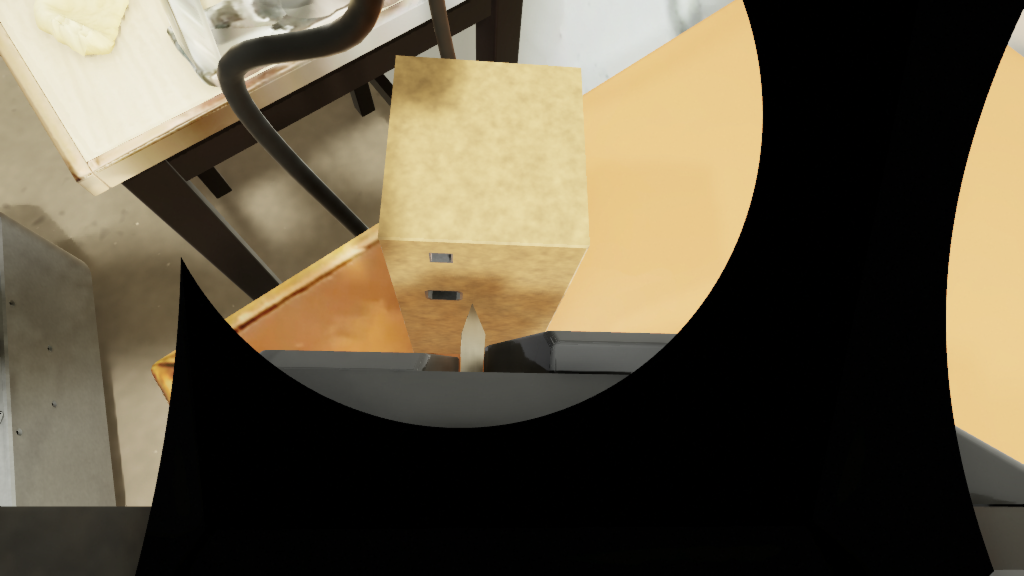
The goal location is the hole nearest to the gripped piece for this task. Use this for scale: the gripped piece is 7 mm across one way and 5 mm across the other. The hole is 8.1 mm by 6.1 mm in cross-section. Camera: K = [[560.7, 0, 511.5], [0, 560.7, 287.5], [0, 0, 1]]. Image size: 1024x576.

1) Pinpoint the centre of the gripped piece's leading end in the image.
[472, 303]
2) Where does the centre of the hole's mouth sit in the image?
[443, 295]
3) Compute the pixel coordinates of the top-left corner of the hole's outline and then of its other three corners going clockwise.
[427, 290], [459, 291], [459, 299], [428, 298]
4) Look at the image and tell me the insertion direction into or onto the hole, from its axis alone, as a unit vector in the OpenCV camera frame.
[0.00, -0.93, 0.36]
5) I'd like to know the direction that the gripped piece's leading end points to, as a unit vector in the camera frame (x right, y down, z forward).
[0.00, -0.94, 0.35]
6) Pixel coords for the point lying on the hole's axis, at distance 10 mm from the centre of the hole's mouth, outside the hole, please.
[442, 333]
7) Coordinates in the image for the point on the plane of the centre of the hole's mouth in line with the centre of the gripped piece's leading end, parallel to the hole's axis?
[472, 296]
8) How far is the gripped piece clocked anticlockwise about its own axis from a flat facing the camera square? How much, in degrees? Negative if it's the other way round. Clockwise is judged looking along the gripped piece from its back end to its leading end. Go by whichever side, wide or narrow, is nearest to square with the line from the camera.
-9
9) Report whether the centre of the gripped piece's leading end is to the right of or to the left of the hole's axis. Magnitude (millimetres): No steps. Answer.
7 mm right
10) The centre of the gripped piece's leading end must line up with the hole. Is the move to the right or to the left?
left
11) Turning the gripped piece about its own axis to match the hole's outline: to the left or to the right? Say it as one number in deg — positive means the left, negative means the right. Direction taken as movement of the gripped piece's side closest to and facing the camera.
8
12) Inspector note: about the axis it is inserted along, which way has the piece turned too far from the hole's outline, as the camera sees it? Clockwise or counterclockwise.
clockwise
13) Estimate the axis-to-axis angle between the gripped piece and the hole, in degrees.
0
